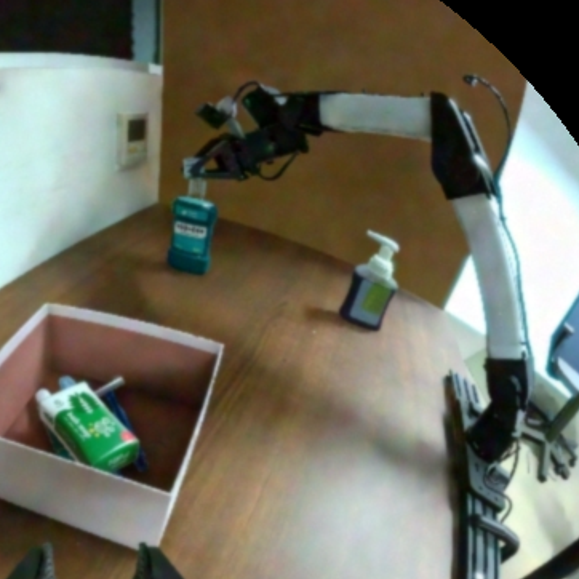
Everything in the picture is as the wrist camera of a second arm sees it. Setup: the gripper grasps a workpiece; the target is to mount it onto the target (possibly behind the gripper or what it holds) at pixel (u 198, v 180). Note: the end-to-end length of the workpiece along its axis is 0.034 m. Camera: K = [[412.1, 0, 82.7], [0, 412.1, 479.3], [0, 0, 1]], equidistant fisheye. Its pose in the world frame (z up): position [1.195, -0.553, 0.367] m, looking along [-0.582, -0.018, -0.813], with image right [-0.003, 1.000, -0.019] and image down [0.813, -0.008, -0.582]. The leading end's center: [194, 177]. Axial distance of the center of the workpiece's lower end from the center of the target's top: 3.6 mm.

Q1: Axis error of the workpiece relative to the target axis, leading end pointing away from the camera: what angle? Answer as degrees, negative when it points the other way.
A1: -0.7

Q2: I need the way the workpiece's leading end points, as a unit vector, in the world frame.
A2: [0.05, 0.16, -0.99]

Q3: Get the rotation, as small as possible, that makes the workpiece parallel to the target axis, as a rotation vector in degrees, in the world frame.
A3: [-9, 3, 0]

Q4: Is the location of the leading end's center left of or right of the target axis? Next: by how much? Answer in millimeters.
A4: Unclear from this view: somewhere between 11 mm left and 0 mm. I'd look again from closer, or from another side.

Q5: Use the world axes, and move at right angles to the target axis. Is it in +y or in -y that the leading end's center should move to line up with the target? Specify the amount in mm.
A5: Can't tell exactly from this view: somewhere between 4 mm -y and 8 mm +y. A closer look or another angle would help.
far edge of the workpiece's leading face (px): [195, 176]
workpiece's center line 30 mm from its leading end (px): [193, 160]
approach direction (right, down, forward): [0.02, 0.58, 0.81]
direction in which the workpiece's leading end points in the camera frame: [0.17, 0.61, 0.77]
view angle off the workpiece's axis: 79.5°
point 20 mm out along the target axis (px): [199, 169]
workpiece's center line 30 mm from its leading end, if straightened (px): [196, 161]
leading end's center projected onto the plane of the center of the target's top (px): [194, 179]
